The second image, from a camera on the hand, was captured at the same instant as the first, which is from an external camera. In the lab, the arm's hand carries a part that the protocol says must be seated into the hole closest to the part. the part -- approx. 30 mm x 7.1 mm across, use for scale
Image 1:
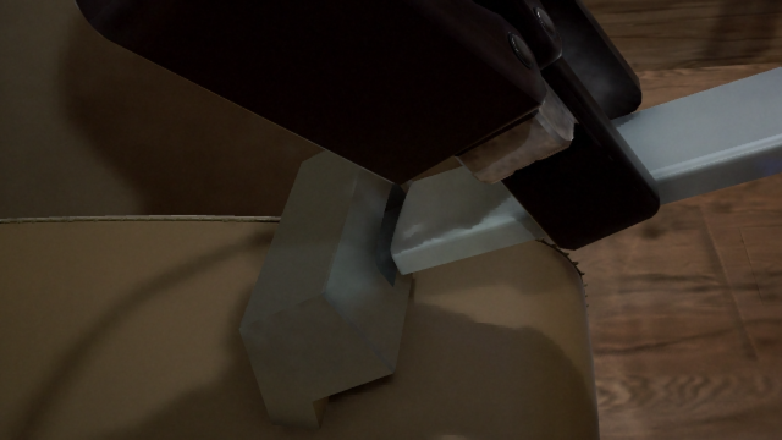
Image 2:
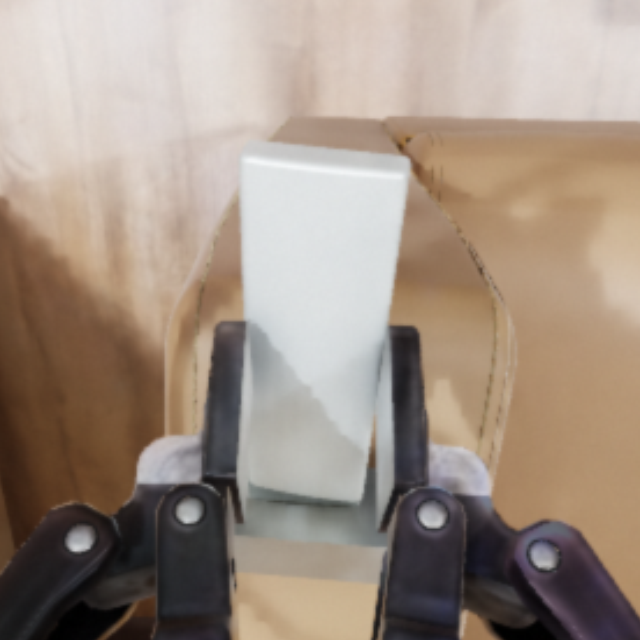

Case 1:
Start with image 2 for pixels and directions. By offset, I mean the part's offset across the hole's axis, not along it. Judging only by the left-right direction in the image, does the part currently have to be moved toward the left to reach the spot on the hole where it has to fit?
Yes
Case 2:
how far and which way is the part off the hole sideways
0.7 mm right
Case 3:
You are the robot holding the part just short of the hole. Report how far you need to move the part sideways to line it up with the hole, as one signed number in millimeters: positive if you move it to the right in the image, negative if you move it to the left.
-0.7 mm
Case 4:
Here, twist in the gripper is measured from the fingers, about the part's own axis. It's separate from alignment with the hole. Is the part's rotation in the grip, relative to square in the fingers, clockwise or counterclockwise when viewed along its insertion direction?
Clockwise
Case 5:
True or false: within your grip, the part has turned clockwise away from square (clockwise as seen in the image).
True
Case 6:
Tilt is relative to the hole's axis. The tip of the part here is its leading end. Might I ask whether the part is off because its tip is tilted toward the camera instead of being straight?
Yes
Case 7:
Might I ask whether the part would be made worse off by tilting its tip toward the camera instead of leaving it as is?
Yes
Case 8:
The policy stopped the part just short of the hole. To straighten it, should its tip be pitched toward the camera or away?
Its tip should be pitched away from the camera.
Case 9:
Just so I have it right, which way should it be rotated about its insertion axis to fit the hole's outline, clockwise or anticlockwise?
Anticlockwise
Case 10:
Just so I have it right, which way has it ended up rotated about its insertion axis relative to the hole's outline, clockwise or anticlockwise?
Clockwise
